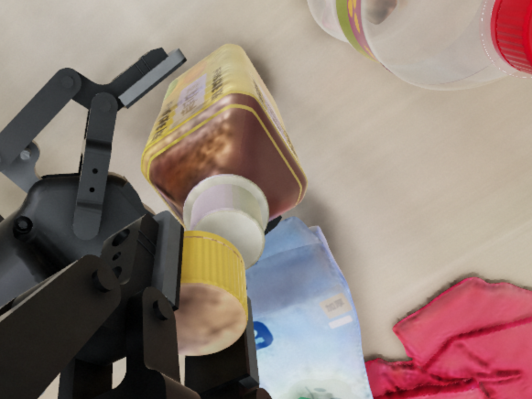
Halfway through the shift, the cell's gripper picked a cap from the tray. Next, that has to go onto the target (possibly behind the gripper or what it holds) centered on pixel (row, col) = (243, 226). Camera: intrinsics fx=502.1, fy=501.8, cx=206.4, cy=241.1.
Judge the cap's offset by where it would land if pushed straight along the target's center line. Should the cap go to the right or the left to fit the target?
It should go to the right.

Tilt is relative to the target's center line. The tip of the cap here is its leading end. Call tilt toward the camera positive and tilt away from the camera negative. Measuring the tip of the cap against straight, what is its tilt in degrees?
+9.5°

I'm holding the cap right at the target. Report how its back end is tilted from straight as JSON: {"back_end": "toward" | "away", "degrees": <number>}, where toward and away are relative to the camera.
{"back_end": "away", "degrees": 9.5}

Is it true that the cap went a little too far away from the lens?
Yes

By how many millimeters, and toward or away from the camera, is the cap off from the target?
3.8 mm away from the camera.
